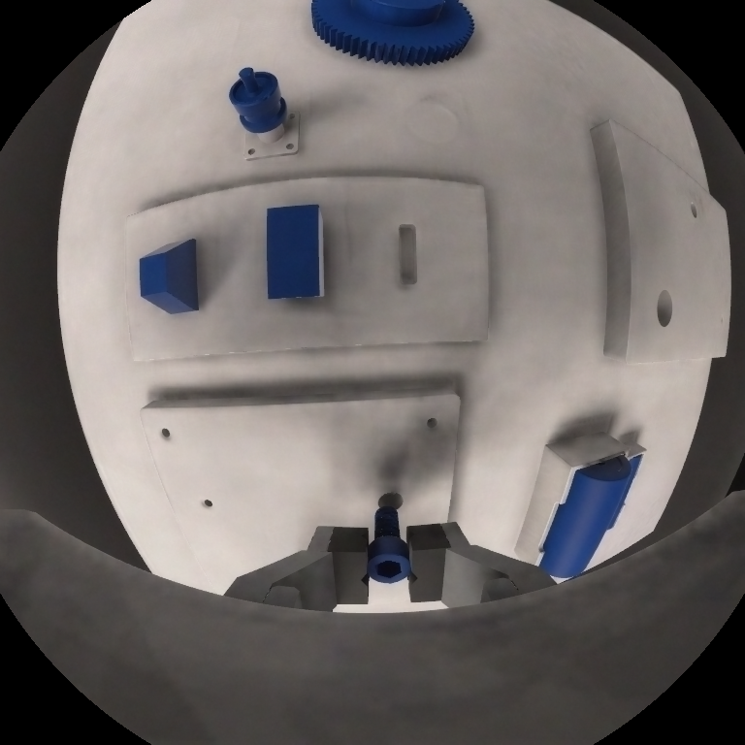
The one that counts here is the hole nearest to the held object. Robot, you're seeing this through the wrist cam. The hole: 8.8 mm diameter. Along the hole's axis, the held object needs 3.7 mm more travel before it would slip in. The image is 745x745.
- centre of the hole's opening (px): (390, 502)
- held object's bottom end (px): (386, 514)
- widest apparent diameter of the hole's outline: 25 px
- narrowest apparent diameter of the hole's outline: 18 px
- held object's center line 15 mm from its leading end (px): (387, 541)
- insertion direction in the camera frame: [-0.10, -0.25, 0.96]
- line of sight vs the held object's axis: 34°
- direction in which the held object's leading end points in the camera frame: [0.02, -0.12, 0.99]
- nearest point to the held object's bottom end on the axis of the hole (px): (392, 508)

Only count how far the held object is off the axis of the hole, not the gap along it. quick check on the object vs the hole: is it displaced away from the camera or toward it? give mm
away from the camera, 2.0 mm

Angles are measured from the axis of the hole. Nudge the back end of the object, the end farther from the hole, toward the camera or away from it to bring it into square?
Away from it

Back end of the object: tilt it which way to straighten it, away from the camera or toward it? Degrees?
Away from the camera, 9°

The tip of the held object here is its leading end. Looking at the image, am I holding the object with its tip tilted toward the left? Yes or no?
No

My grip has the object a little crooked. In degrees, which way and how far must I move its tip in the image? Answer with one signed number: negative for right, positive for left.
5°
